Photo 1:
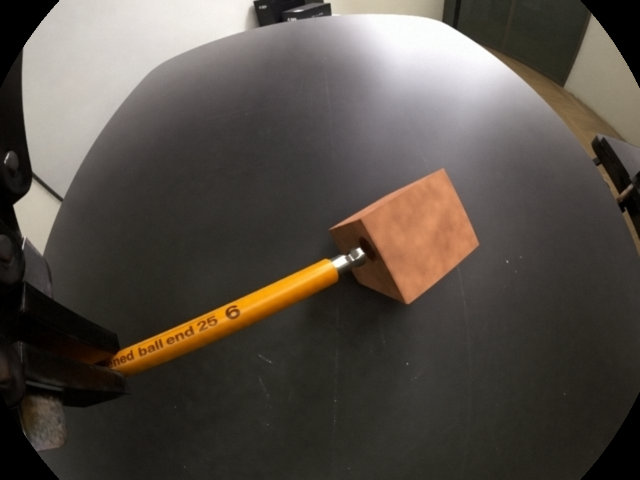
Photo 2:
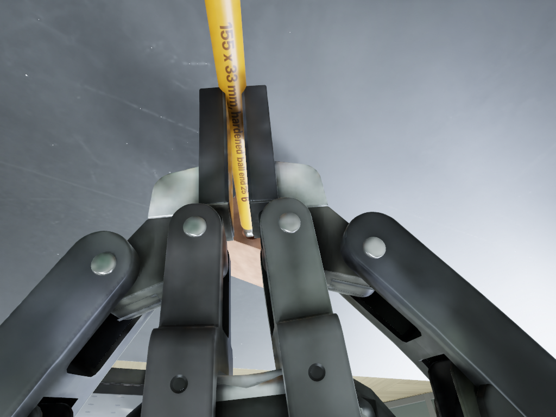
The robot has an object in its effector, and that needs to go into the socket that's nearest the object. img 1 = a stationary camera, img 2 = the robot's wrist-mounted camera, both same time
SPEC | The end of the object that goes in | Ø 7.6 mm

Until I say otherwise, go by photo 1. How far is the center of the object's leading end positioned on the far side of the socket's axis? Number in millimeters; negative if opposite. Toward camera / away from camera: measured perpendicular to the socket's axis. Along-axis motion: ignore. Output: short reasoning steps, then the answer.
Photo 1: leading end at [362, 254], socket at [367, 249]
Photo 2: leading end at [249, 232], socket at [252, 231]
Let g be the gap along the axis, d the offset away from photo 1's camera, and s the offset downward in photo 1
s ≈ 0.4 mm
In photo 1 it looks 2.2 mm out along the axis: 0.96 g + 0.29 d = 2.2
In photo 2 it looks -0.5 mm out along the axis: 0.62 g + 0.74 d + 0.25 s = -0.5
Solving: g = 3.4 mm, d = -3.7 mm
So: -3.7
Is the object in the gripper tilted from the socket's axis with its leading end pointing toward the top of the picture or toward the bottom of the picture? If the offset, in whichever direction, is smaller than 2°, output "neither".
down
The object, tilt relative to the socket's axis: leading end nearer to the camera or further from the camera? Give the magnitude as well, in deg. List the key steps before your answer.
If it were straight, the object would be seen about 75° from end-on
It's seen about 61° from end-on
Its tail end leans 75 - 61 = 14° nearer to the camera, so its leading end points further from the camera
So: further, 14°
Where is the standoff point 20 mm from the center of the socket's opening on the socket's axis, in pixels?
[316, 282]
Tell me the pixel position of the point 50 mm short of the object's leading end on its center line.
[209, 327]
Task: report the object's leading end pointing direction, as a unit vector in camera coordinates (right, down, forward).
[0.85, -0.37, 0.36]
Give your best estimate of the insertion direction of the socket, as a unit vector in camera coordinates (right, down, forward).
[0.85, -0.51, 0.15]
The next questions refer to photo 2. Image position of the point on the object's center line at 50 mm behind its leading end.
[244, 181]
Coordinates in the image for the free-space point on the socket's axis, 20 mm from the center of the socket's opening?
[250, 205]
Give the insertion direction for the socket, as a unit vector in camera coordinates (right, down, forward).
[0.01, 0.66, 0.75]
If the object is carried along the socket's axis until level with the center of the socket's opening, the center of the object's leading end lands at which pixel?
[250, 236]
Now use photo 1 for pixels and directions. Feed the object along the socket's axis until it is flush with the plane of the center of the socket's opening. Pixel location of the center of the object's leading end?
[371, 248]
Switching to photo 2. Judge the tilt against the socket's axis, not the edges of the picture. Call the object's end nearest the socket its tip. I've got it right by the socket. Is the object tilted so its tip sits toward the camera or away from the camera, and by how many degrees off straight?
Tip away from the camera, 15°
